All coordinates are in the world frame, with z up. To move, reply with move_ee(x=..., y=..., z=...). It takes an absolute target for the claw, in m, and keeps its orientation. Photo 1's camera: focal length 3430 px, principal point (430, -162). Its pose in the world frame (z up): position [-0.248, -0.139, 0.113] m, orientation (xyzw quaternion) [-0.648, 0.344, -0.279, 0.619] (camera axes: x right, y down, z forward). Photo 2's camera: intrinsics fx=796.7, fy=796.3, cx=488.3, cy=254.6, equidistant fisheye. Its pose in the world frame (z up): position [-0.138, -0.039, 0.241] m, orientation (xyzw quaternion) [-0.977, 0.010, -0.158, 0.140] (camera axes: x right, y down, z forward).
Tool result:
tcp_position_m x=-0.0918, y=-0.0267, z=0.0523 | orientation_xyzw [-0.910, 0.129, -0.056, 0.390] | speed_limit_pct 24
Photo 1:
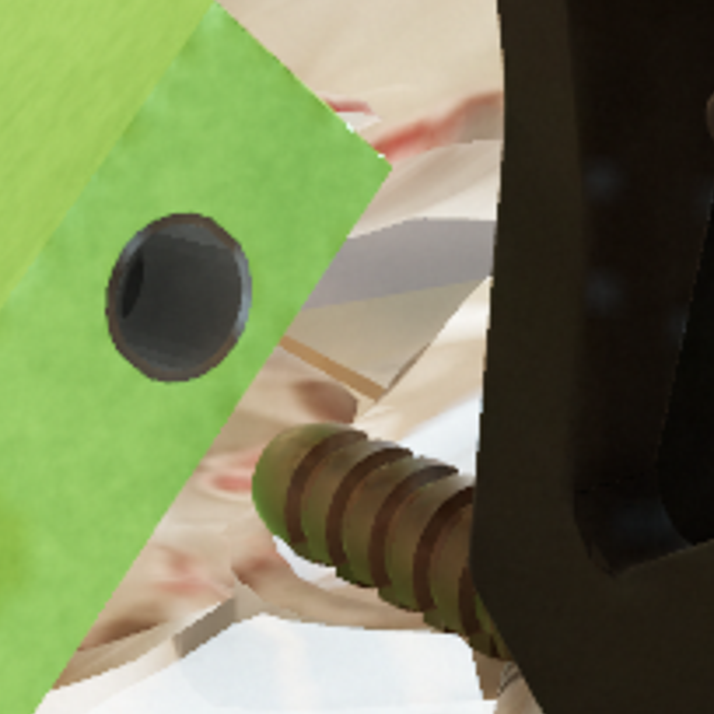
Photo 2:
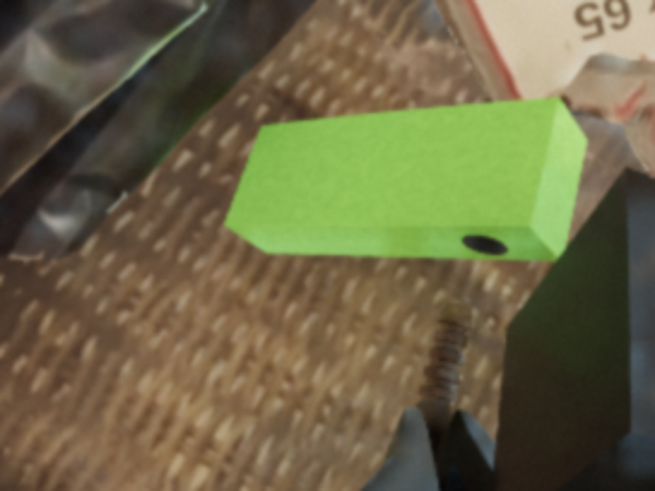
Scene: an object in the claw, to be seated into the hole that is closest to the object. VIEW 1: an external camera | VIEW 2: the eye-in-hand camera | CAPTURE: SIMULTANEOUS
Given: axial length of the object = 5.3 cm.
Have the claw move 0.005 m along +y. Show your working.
Now at x=-0.0918, y=-0.0267, z=0.0523
Move by x=0.0000, y=0.0050, z=0.0000
x: -0.0918 + 0.0000 = -0.0918
y: -0.0267 + 0.0050 = -0.0217
z: 0.0523 + 0.0000 = 0.0523
So: move_ee(x=-0.0918, y=-0.0217, z=0.0523)
